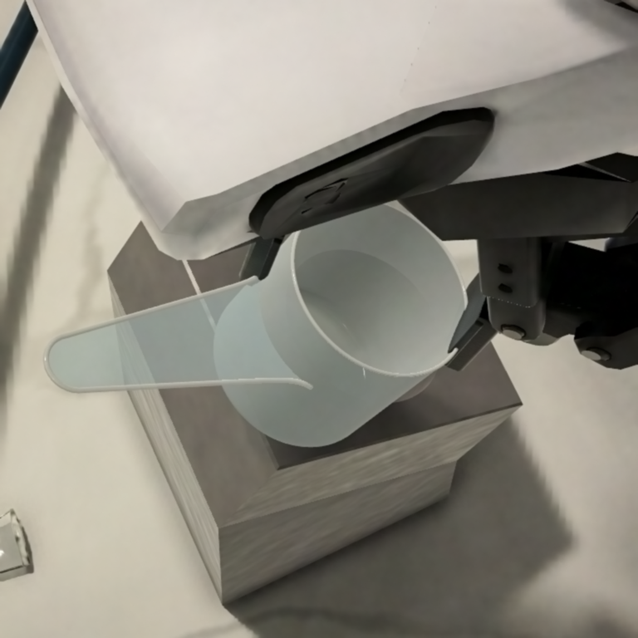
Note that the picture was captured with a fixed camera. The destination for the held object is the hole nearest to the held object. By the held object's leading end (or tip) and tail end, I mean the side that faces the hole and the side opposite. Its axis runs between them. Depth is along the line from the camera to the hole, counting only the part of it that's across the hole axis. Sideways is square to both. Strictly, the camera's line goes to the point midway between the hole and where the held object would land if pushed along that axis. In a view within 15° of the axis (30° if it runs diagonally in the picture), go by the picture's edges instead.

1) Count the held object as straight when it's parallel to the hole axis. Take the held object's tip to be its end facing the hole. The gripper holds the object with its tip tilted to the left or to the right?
The tip is tilted to the left.

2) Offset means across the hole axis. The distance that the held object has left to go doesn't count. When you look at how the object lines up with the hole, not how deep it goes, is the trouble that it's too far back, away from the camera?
No

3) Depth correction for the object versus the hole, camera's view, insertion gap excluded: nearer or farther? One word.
farther

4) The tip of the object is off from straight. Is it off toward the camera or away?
away

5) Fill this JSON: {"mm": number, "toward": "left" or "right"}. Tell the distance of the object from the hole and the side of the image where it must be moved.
{"mm": 6, "toward": "right"}

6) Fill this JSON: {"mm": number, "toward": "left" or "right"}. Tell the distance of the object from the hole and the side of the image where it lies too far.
{"mm": 6, "toward": "left"}
